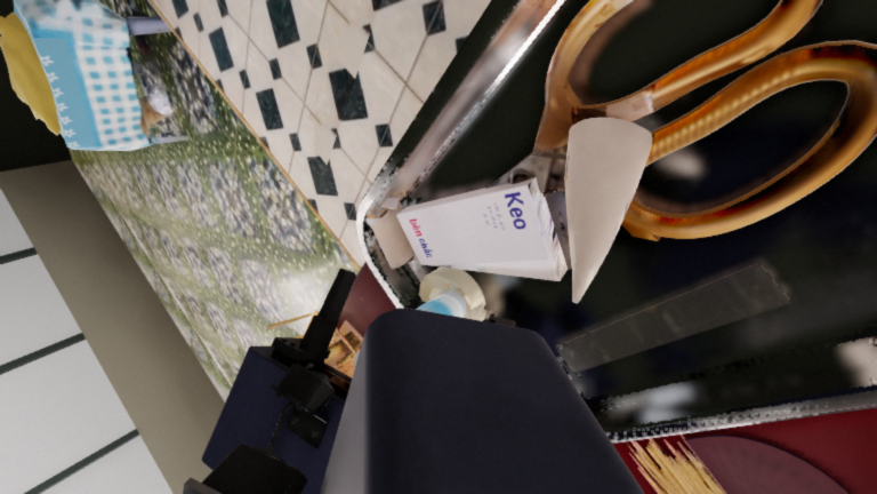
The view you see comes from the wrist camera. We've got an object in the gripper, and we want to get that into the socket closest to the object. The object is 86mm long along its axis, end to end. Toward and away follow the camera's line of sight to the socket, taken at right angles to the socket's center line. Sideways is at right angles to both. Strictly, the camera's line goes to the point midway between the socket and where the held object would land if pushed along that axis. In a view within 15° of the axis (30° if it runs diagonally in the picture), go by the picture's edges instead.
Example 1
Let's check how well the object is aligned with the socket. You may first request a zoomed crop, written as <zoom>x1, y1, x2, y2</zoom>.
<zoom>390, 250, 520, 380</zoom>
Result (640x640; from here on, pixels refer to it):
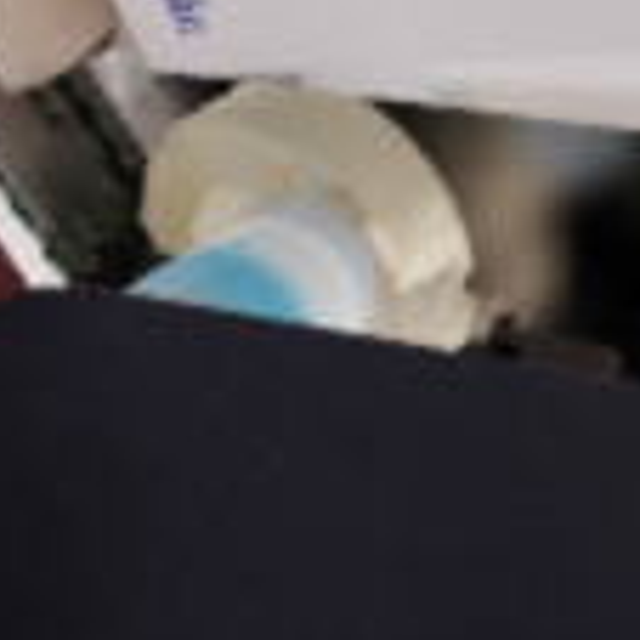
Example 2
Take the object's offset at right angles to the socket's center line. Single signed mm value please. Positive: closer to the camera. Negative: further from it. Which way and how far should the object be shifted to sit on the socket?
-17.2
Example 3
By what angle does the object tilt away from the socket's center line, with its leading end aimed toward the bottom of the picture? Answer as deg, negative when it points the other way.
1
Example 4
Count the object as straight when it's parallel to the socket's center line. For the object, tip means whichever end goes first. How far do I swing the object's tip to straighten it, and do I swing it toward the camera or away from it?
18°, toward the camera
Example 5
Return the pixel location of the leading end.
(299, 280)
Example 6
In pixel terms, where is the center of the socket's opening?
(266, 277)
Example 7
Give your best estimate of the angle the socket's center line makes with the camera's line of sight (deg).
51
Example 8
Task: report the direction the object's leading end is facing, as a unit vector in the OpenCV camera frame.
[0.46, -0.18, 0.87]
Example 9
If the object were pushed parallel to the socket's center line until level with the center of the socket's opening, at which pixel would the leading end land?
(344, 247)
